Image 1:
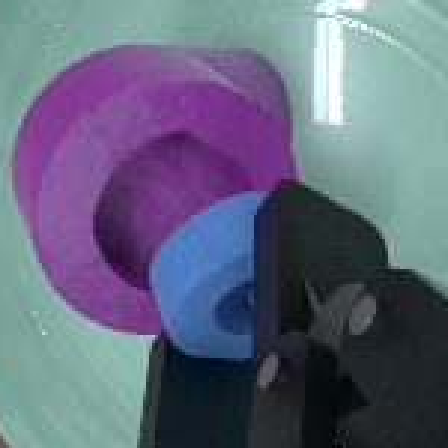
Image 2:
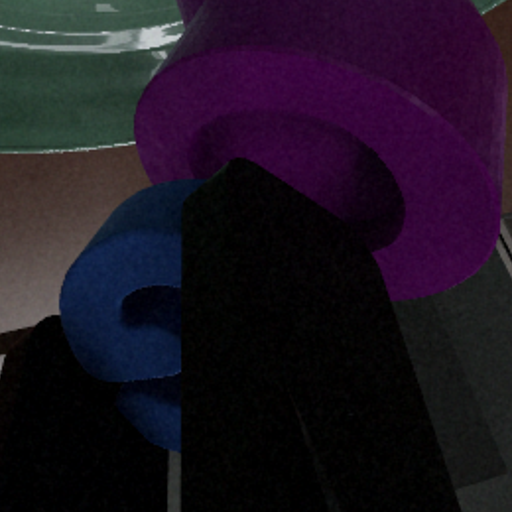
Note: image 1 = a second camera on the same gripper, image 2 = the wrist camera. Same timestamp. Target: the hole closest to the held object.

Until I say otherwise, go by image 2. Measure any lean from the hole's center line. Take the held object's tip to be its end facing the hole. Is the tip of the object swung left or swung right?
It's swung left.
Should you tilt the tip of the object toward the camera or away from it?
toward
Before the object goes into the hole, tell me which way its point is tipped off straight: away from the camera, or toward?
Away
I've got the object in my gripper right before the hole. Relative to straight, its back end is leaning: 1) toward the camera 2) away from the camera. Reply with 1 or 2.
1
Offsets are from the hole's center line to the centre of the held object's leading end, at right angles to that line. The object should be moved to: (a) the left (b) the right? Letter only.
b
